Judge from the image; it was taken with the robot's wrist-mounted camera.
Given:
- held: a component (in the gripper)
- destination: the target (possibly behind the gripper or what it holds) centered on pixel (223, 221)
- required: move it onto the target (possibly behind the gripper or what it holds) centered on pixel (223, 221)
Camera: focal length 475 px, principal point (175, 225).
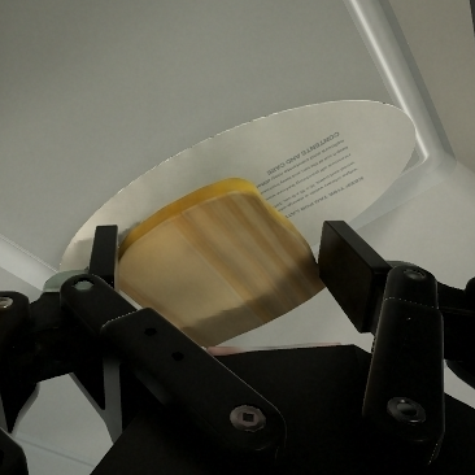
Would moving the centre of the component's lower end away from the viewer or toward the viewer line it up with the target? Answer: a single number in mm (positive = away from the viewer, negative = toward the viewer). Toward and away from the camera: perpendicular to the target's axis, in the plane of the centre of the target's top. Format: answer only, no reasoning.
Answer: -6.0
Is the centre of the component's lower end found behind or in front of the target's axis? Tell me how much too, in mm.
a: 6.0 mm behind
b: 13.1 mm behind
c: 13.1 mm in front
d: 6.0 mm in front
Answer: a
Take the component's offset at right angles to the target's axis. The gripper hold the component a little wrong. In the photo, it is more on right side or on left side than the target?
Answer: Left side
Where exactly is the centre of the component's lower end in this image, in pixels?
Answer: (217, 263)
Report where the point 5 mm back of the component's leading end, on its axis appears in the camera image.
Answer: (219, 273)
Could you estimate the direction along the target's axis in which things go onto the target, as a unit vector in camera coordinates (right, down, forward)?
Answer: [-0.08, -0.66, 0.75]
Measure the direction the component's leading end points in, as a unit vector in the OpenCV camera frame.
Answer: [-0.08, -0.65, 0.75]
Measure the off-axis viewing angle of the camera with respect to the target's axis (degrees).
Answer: 42°
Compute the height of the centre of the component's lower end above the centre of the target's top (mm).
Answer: 15.0 mm
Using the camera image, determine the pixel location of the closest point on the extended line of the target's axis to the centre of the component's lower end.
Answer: (229, 248)
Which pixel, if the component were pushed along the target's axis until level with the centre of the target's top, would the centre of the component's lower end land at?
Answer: (211, 235)
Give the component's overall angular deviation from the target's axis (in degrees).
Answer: 0°
